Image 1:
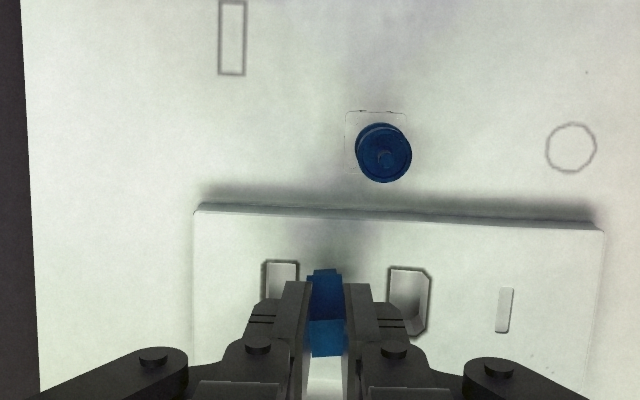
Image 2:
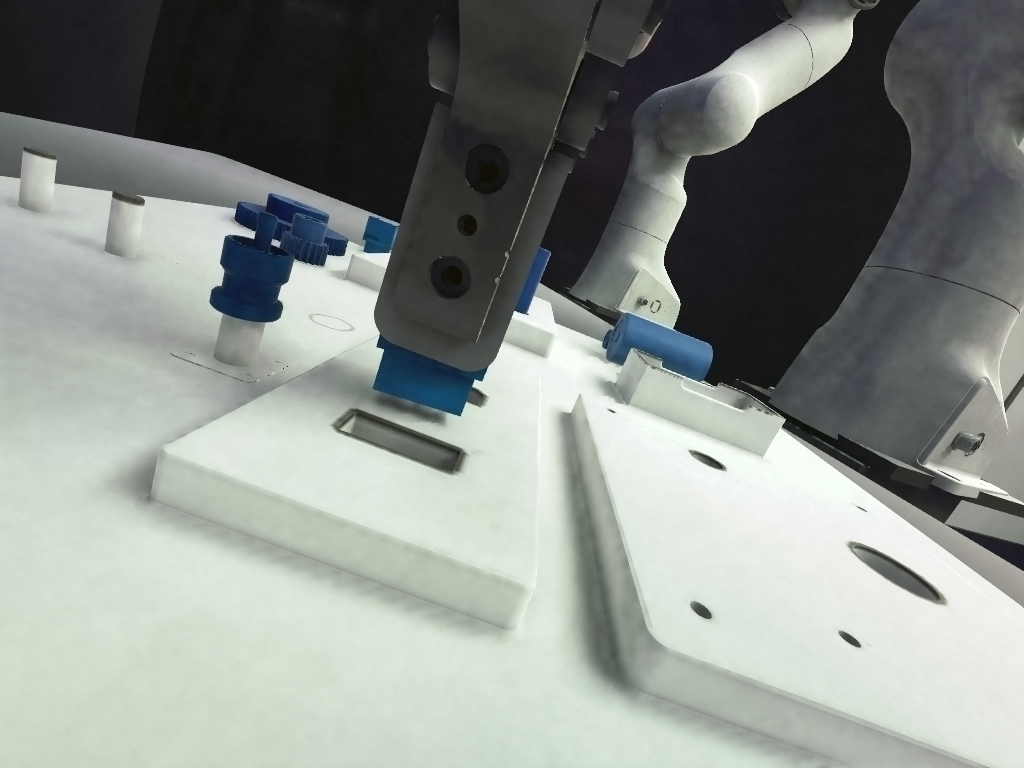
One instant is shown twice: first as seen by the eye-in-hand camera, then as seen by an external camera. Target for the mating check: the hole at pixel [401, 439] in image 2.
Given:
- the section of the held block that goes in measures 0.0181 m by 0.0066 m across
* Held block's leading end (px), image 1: x=328, y=298
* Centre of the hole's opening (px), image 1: x=280, y=296
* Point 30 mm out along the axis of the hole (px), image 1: x=270, y=342
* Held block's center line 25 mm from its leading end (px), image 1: x=328, y=336
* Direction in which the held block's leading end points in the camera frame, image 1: [0.01, -0.21, 0.98]
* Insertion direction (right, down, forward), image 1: [0.01, -0.21, 0.98]
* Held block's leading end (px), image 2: x=419, y=397
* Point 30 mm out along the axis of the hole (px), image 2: x=458, y=275
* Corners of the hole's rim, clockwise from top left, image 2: x=336, y=427, x=355, y=411, x=460, y=450, x=452, y=471
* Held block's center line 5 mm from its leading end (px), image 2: x=426, y=375
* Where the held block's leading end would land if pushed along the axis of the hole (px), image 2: x=414, y=411
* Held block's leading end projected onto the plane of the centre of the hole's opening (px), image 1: x=328, y=294
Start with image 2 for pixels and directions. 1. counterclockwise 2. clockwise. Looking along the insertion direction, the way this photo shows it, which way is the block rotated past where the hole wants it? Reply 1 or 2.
1
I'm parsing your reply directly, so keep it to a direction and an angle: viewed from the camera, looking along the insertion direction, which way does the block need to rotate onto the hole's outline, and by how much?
clockwise 9°
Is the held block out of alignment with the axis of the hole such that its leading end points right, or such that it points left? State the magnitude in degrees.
0°
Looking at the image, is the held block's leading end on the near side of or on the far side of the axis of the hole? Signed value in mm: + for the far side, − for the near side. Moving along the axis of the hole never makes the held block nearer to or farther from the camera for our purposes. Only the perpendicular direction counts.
+14.0
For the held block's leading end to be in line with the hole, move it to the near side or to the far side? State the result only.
Near side
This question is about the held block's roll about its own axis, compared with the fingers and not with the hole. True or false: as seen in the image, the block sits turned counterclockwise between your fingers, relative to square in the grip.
True
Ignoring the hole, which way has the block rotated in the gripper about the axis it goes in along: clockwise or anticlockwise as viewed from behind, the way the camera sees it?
anticlockwise
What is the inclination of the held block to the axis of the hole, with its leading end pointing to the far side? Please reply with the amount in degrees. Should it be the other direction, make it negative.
0
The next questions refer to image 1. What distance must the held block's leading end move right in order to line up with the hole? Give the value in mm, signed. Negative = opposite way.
-13.8
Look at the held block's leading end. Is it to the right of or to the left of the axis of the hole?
Right
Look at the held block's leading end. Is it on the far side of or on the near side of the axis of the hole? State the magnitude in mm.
Near side, 2.2 mm
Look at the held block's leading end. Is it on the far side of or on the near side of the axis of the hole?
Near side
